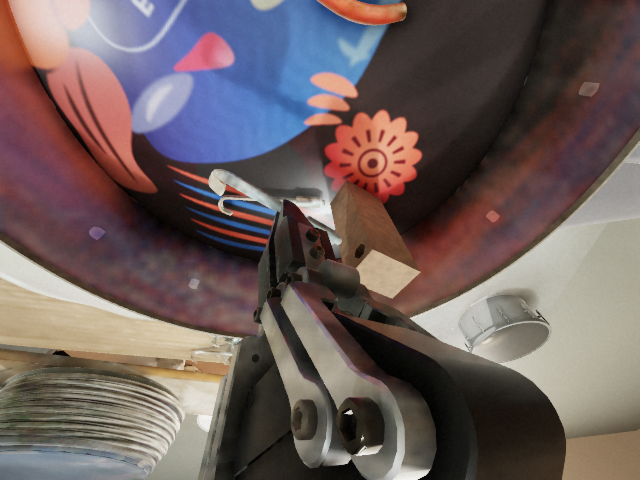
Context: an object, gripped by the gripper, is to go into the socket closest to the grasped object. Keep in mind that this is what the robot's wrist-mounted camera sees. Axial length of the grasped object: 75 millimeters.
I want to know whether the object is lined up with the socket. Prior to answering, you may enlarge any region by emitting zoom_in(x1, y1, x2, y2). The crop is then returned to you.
zoom_in(280, 210, 380, 310)
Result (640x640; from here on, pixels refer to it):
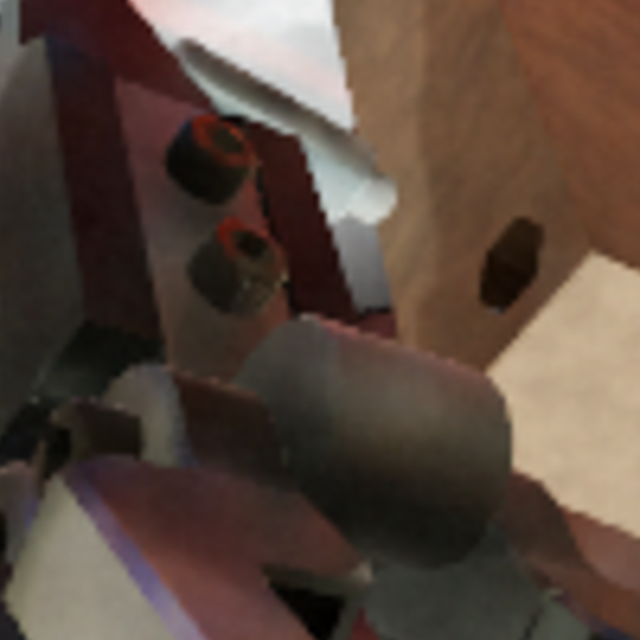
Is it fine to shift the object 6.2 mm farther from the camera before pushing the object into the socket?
Not yet. That move goes the wrong way. Tilt the object's rear end 4° down in the image and 8° closer to the camera, pivoting on its leading end. Shift the object 6.2 mm closer to the camera. Then guide it straight in.
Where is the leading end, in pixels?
(388, 204)
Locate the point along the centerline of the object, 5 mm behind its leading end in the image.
(341, 177)
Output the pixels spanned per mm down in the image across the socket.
11.4
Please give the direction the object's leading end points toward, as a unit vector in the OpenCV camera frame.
[0.85, 0.47, 0.22]
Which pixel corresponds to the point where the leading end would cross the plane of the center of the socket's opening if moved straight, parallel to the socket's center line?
(480, 246)
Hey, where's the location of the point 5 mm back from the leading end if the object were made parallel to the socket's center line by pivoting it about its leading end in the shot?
(341, 182)
